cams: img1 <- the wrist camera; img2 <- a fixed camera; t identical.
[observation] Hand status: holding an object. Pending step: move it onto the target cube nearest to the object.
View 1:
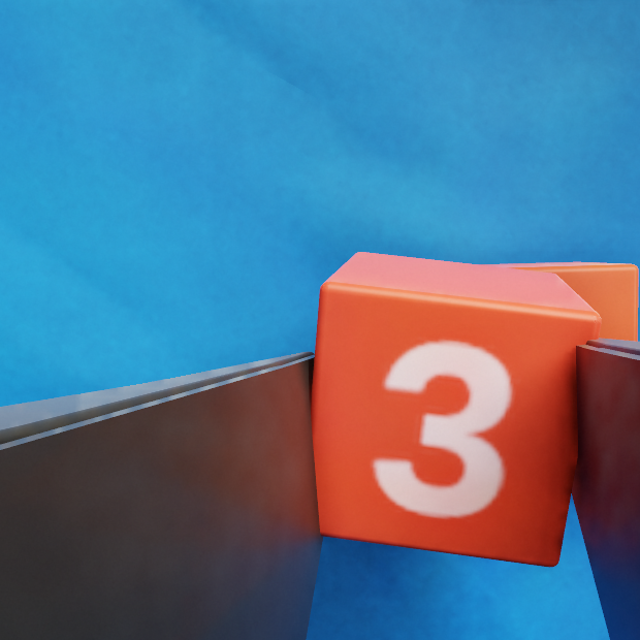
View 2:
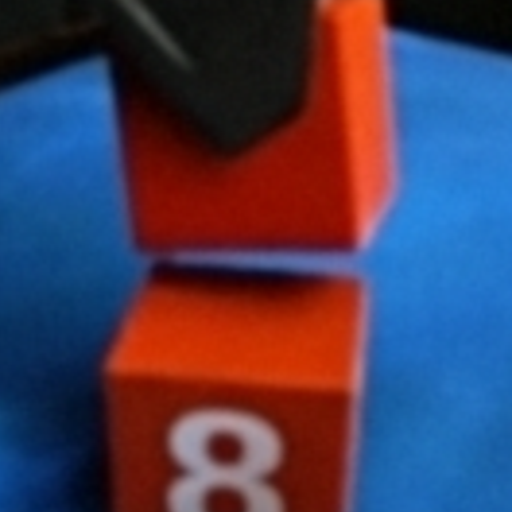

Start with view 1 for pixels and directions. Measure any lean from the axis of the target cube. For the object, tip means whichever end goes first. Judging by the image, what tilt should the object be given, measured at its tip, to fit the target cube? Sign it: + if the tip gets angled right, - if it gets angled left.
-7°
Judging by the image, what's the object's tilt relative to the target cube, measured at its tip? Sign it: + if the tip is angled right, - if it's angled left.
7°
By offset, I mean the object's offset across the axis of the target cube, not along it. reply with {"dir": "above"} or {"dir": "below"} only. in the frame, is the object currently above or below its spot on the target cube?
{"dir": "above"}
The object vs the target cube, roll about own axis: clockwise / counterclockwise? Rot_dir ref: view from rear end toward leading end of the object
Clockwise
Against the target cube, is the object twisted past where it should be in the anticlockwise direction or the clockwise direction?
clockwise
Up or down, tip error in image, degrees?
Up 7°
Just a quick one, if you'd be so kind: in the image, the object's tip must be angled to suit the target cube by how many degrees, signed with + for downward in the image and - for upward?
+7°
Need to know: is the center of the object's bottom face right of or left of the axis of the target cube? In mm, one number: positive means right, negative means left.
-17.1
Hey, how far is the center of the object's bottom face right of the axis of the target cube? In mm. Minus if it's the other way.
-17.1
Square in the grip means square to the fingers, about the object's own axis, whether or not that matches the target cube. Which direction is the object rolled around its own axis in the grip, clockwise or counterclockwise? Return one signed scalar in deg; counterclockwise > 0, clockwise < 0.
-10
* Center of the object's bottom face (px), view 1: (443, 359)
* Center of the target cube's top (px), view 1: (547, 360)
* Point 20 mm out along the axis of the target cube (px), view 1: (588, 384)
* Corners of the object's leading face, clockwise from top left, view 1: (354, 250), (559, 272), (528, 464), (337, 439)
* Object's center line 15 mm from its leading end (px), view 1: (443, 390)
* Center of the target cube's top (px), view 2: (243, 315)
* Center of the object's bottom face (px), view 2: (271, 222)
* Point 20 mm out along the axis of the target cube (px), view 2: (243, 166)
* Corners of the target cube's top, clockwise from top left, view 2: (151, 257), (367, 272), (356, 387), (99, 367)
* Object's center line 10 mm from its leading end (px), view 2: (264, 151)
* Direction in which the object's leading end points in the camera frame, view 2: [0.14, 0.86, 0.48]
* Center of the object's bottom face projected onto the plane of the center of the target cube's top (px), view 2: (271, 258)
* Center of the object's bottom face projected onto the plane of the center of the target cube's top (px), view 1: (439, 354)
